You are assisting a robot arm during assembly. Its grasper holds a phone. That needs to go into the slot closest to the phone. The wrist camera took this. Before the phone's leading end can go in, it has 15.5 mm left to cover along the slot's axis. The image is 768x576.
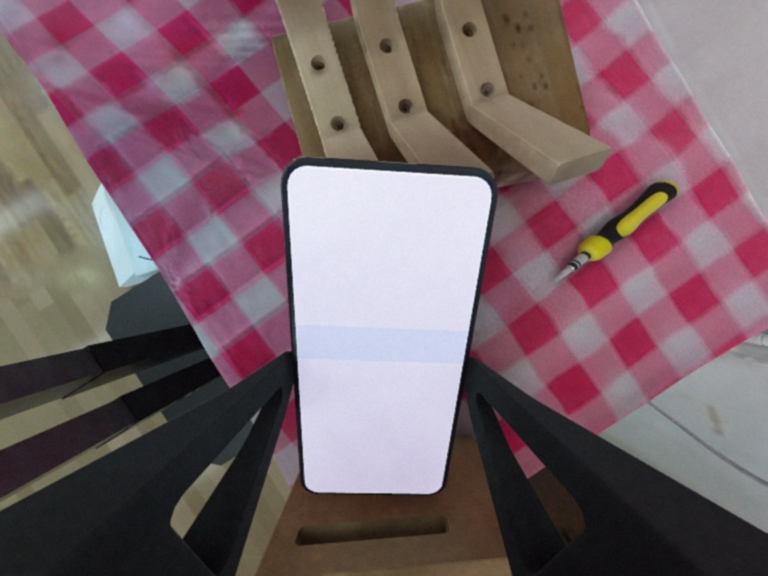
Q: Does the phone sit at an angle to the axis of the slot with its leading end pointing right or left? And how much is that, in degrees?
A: left, 5°
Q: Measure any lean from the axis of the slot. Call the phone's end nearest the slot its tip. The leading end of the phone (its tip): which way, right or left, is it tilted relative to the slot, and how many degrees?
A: Left, 5°
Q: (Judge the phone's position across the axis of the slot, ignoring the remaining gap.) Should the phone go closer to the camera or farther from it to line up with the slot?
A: Closer
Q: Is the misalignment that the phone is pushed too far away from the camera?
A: Yes
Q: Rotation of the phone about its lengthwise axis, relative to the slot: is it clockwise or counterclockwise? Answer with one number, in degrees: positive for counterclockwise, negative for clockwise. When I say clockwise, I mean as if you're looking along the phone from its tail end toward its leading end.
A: 0
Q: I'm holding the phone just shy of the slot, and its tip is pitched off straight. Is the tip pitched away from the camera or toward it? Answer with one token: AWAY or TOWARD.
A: AWAY
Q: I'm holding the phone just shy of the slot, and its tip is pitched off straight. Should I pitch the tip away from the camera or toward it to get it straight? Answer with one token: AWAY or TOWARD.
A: TOWARD
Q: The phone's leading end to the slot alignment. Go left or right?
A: left
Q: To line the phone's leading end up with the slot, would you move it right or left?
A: left
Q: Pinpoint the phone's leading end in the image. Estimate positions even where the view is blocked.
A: [373, 488]
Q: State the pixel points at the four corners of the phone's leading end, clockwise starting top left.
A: [312, 480], [433, 482], [436, 497], [308, 495]
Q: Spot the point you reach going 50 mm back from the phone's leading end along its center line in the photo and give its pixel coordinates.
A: [377, 417]
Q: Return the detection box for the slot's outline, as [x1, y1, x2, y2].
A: [296, 515, 449, 544]
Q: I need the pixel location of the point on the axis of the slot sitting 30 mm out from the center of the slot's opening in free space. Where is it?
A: [369, 473]
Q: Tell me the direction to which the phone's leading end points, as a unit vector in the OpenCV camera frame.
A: [-0.05, 0.96, 0.28]
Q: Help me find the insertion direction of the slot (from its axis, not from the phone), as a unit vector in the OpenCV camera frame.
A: [0.07, 1.00, 0.02]
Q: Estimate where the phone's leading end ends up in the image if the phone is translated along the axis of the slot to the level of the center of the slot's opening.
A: [375, 515]
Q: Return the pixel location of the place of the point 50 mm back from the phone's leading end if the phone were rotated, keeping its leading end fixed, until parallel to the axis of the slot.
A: [367, 400]
